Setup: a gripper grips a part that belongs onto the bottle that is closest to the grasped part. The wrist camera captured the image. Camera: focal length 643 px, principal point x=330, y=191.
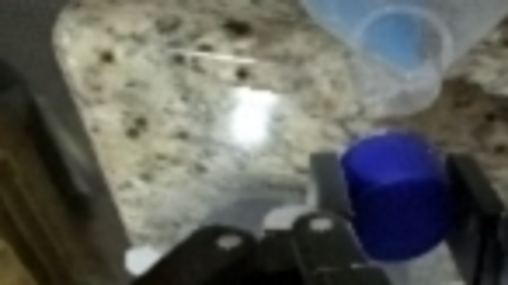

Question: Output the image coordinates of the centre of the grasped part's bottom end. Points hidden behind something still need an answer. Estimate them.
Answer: x=388, y=179
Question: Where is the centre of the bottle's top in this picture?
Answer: x=395, y=85
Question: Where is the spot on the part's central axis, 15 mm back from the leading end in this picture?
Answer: x=395, y=215
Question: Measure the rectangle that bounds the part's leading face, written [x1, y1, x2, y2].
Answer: [330, 132, 445, 222]
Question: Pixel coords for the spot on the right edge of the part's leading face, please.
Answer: x=444, y=179
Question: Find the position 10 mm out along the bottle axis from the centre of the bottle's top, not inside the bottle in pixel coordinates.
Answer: x=392, y=111
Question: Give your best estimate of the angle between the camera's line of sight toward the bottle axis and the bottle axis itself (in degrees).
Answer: 45°
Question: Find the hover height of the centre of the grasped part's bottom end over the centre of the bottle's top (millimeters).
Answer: 26.4 mm
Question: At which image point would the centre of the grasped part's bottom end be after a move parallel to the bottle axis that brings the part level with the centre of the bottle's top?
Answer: x=396, y=108
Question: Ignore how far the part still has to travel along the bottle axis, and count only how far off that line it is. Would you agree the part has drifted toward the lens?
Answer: No
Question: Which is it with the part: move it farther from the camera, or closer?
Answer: Move it closer to the camera, 9.2 mm.
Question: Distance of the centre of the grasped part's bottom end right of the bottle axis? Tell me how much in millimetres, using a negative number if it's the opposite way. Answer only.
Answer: 1.0
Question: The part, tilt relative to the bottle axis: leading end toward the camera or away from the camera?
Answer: away
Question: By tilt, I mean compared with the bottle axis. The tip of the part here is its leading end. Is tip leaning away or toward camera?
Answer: away
